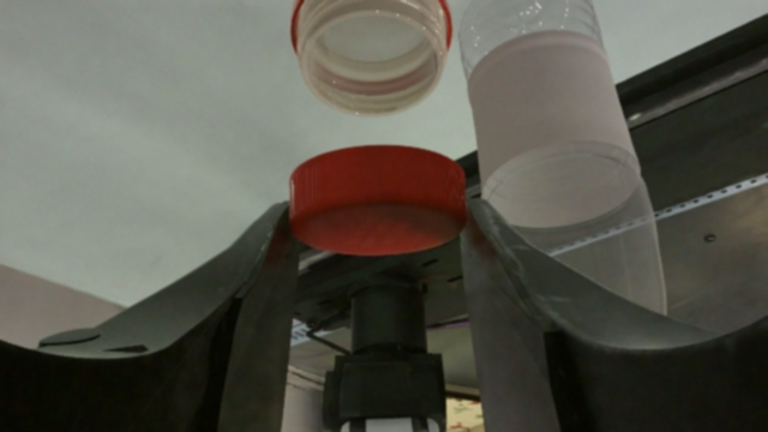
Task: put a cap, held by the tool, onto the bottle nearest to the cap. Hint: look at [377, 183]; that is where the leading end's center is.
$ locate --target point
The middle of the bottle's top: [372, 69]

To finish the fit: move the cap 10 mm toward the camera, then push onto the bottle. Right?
No. Swing the cap's back end 13 degrees toward the camera, pivoting on its leading end. Then make that move, and slide it straight on.
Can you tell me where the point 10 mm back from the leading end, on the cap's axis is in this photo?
[378, 224]
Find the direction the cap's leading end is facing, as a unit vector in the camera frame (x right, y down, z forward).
[-0.03, -0.94, 0.34]
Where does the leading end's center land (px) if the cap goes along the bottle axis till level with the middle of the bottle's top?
[375, 99]
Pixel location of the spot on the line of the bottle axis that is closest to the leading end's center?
[373, 155]
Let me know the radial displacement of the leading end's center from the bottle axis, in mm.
10 mm
